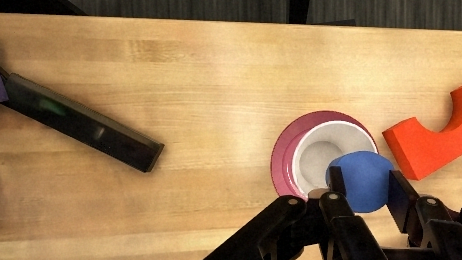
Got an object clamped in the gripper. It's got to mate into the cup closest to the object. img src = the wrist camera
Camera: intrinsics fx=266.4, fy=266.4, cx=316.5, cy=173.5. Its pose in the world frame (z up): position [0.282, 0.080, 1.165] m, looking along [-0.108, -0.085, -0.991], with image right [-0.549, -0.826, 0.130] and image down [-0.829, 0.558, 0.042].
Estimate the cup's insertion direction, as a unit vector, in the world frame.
[0.00, 0.00, -1.00]
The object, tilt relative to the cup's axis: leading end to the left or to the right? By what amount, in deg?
5° right
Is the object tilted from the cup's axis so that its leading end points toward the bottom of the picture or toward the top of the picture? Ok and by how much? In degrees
1° down
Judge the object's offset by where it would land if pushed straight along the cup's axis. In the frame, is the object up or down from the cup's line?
It's down from the line in the frame.
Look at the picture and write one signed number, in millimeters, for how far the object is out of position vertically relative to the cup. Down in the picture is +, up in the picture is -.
+11.3 mm
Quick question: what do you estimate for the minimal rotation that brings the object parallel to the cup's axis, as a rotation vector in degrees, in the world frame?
[4, -4, 0]
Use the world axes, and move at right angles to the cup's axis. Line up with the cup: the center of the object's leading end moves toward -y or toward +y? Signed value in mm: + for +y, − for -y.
1.7
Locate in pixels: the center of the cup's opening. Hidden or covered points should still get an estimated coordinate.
(336, 164)
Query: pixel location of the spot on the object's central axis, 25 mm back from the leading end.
(352, 178)
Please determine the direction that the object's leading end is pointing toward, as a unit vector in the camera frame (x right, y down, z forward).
[-0.04, -0.03, 1.00]
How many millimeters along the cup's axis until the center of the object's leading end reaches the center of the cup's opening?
Unclear when looking along the axis: probably 0 to 17 mm. A look from the side would help.
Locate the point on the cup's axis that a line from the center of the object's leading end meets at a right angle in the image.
(337, 164)
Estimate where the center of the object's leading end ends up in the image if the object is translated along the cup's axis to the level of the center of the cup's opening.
(346, 176)
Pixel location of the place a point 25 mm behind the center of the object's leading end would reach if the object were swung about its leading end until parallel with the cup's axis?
(355, 178)
